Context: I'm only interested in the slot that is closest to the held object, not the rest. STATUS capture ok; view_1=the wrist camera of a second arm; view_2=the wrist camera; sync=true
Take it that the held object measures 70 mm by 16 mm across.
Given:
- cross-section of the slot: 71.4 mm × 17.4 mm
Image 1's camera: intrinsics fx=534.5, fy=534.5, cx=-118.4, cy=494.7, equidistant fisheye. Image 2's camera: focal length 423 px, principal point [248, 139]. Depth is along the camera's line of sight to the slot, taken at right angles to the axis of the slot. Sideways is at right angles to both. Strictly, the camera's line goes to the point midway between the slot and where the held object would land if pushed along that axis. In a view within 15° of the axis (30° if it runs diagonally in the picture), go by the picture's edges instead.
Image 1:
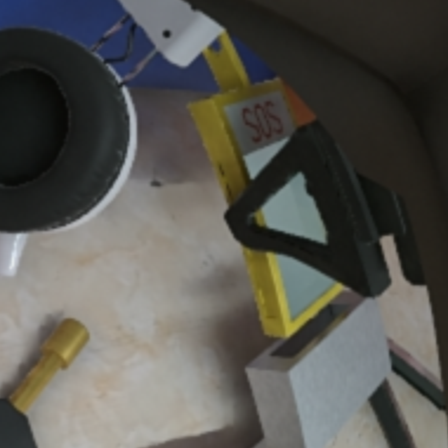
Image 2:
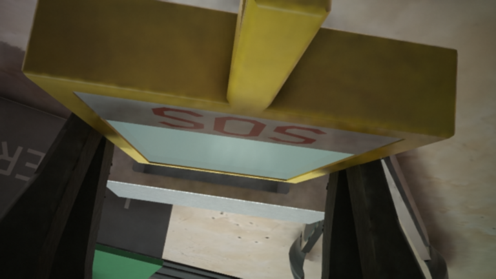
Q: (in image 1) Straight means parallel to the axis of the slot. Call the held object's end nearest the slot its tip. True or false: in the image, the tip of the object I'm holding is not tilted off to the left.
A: False
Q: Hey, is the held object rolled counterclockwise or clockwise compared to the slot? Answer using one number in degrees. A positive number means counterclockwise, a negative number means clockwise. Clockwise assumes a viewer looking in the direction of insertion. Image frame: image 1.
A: 1
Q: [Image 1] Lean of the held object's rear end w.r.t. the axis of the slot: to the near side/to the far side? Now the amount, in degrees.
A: 4° to the near side
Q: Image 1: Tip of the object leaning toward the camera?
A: No
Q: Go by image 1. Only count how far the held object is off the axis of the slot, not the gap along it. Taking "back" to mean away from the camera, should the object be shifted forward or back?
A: forward
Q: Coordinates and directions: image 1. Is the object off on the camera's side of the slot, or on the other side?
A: the other side
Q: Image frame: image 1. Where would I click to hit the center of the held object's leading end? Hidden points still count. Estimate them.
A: [306, 310]
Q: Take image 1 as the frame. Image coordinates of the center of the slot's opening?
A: [313, 328]
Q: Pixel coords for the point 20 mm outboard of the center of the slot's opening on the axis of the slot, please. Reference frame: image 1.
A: [302, 293]
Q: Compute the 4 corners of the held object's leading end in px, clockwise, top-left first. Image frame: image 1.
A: [263, 335], [321, 286], [344, 289], [287, 339]
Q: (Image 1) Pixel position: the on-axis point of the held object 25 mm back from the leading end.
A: [296, 266]
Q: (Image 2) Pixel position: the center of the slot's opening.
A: [214, 164]
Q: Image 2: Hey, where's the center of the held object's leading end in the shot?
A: [220, 155]
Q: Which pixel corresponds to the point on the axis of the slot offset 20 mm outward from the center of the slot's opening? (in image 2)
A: [216, 153]
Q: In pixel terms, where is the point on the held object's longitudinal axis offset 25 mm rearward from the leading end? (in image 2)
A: [223, 146]
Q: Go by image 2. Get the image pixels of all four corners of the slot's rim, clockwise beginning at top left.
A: [139, 134], [292, 158], [288, 194], [131, 171]
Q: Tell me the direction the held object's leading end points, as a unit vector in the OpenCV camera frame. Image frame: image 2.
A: [-0.11, 0.16, 0.98]
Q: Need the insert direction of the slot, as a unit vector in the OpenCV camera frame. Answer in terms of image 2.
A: [-0.12, 0.27, 0.96]
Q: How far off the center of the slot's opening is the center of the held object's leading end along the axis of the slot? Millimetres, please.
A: 9.5 mm
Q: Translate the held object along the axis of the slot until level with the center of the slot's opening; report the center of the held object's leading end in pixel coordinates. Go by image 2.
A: [219, 160]
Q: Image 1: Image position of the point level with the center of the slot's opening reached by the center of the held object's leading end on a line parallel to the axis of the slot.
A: [311, 326]
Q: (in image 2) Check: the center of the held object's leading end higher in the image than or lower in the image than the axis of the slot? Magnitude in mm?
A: 2.1 mm higher
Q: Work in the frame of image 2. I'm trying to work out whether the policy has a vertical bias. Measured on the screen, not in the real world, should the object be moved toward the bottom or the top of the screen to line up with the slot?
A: Bottom
